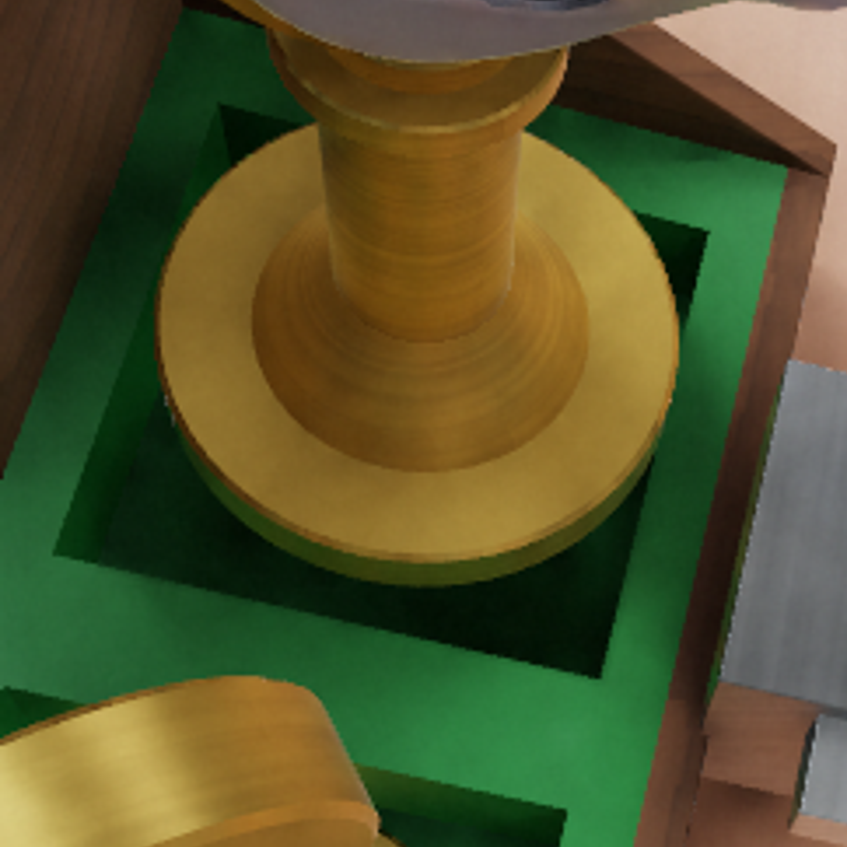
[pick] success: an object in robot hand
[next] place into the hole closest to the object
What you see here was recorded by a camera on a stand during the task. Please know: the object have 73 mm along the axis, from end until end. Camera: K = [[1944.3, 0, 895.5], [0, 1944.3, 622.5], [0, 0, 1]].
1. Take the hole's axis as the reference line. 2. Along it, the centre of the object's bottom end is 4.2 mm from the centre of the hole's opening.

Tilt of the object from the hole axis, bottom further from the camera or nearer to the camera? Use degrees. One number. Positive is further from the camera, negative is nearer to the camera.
0
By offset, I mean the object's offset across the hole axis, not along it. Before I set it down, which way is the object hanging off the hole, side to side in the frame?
Right
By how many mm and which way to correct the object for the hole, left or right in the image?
2 mm left
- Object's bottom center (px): (424, 358)
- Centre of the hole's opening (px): (402, 381)
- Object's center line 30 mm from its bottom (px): (421, 148)
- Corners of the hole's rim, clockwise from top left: (216, 100), (712, 229), (602, 682), (48, 556)
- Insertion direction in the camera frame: [-0.20, 0.34, 0.92]
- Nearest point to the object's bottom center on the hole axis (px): (400, 358)
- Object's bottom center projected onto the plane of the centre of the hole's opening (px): (425, 381)
